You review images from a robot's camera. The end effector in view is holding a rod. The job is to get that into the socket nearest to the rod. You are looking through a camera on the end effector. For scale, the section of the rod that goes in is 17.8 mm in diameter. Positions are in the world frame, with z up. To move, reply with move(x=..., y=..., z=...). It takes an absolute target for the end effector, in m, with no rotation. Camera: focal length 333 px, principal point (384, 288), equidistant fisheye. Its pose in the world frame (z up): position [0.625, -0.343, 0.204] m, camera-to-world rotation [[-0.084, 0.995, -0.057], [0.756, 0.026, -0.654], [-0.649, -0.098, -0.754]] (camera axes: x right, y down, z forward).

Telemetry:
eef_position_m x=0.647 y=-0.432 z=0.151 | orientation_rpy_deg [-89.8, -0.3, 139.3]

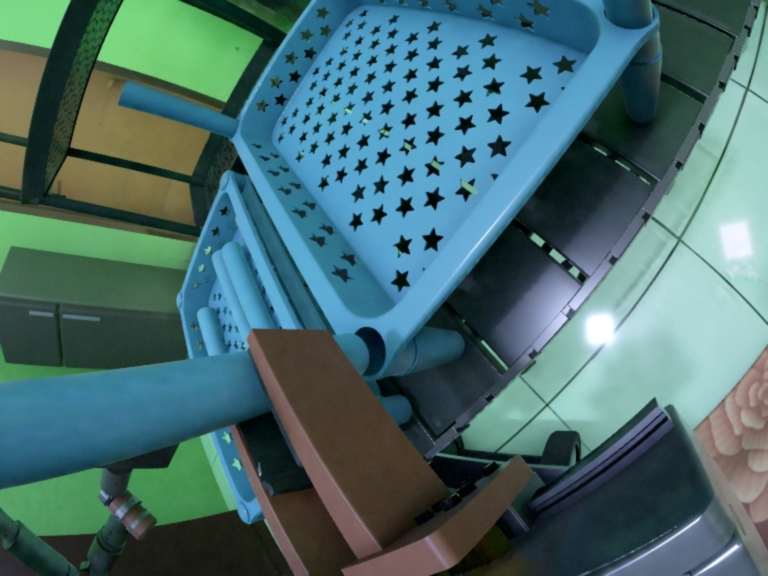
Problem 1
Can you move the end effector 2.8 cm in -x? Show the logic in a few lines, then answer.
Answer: Now at x=0.647 y=-0.432 z=0.151
Move by x=-0.028 y=0.000 z=0.000
x: 0.647 - 0.028 = 0.619
y: -0.432 + 0.000 = -0.432
z: 0.151 + 0.000 = 0.151
Final answer: move(x=0.619, y=-0.432, z=0.151)

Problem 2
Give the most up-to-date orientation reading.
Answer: [-89.8, -0.3, 139.3]
